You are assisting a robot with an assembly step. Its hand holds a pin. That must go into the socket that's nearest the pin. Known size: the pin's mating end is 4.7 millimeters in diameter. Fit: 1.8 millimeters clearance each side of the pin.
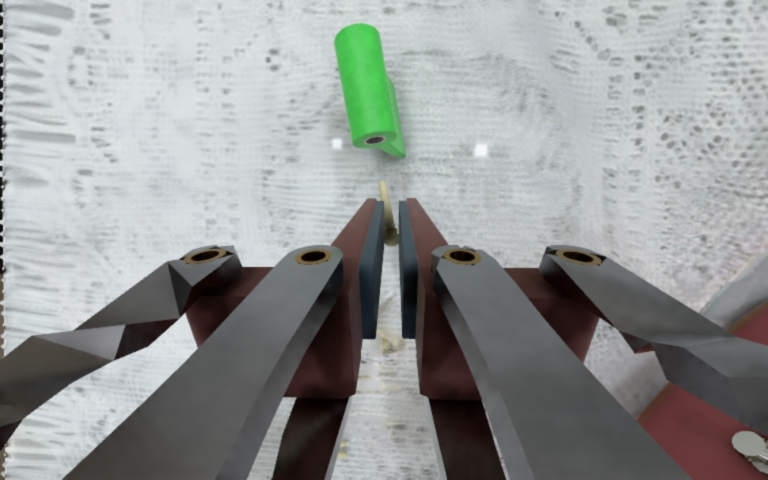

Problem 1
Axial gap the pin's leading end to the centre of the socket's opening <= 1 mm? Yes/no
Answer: No
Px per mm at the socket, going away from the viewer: 0.8

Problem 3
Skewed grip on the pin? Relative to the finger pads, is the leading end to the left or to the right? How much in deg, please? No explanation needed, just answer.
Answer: 10° left
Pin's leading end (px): [382, 181]
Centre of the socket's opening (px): [374, 140]
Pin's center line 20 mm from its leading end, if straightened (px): [389, 224]
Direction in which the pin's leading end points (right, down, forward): [-0.16, -0.97, 0.18]

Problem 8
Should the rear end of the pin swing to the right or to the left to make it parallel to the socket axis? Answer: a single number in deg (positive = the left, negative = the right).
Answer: -1
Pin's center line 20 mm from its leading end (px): [389, 223]
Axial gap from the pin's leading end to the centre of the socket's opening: 18 mm
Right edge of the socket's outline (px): [384, 138]
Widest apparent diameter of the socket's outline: 18 px
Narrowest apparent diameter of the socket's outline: 6 px
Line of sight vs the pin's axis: 67°
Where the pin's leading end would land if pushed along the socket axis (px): [374, 141]

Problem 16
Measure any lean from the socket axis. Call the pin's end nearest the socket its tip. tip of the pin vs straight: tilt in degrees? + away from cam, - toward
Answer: +13°

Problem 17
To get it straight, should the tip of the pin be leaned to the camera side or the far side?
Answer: Lean it 13° to the camera side.
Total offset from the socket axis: 2 mm
